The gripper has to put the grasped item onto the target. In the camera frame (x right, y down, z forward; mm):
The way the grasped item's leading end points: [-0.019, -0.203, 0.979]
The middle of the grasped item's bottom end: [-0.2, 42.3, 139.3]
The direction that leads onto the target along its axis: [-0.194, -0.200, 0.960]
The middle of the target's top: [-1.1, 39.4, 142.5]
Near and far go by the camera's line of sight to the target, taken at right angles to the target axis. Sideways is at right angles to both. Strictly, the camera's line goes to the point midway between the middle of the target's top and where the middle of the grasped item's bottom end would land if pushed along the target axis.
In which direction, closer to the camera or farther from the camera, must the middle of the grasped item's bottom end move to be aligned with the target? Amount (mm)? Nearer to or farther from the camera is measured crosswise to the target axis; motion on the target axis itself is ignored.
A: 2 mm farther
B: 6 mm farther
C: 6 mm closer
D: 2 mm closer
D
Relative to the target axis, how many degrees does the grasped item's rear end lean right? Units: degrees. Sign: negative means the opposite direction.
-10
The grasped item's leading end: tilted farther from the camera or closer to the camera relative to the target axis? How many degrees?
farther, 3 degrees
